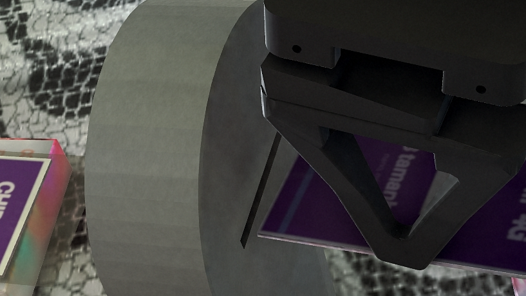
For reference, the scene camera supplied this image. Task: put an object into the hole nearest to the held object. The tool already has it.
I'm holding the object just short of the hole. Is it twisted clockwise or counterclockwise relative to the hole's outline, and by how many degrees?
Clockwise, 10 degrees.
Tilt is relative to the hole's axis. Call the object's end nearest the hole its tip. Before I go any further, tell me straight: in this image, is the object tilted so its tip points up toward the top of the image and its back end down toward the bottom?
Yes
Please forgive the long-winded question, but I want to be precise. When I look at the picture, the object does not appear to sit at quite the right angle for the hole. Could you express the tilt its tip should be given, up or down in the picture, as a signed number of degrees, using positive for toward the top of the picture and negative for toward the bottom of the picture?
-4°
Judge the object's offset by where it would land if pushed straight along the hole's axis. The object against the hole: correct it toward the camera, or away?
away
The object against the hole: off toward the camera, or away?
toward the camera
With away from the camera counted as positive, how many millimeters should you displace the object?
2 mm
